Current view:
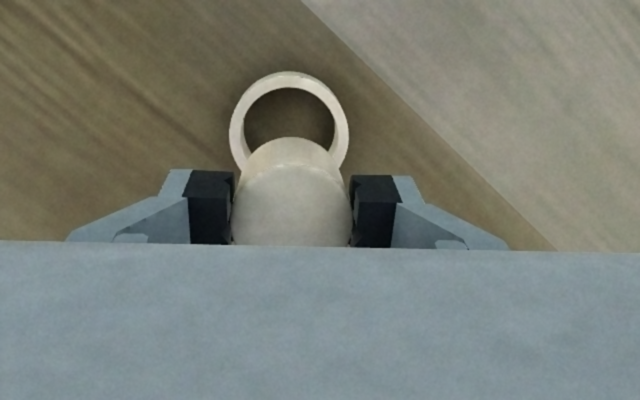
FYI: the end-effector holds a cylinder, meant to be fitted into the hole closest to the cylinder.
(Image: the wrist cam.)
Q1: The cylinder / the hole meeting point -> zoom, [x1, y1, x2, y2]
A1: [160, 40, 390, 270]
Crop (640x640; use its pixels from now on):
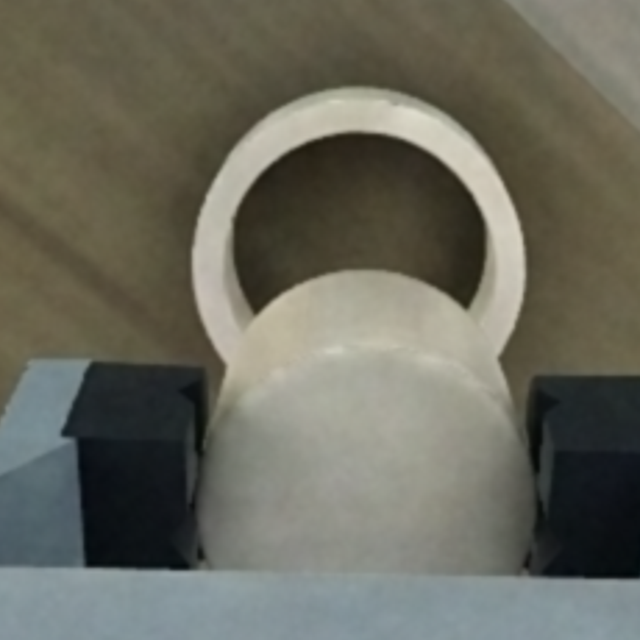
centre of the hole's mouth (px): (359, 271)
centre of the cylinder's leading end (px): (364, 406)
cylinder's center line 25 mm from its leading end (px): (367, 495)
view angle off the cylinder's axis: 18.0°
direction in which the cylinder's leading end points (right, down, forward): [-0.06, -0.33, 0.94]
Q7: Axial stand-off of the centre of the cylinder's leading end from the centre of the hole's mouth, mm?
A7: Can't tell exactly from nearly end-on: roughly 26 to 44 mm. A side view would help.
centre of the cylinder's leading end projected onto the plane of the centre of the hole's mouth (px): (365, 332)
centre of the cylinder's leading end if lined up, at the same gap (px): (357, 335)
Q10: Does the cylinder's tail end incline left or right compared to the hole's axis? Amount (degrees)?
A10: right, 0.7°
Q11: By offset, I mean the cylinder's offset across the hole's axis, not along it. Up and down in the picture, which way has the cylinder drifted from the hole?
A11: Down
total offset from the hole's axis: 7.6 mm
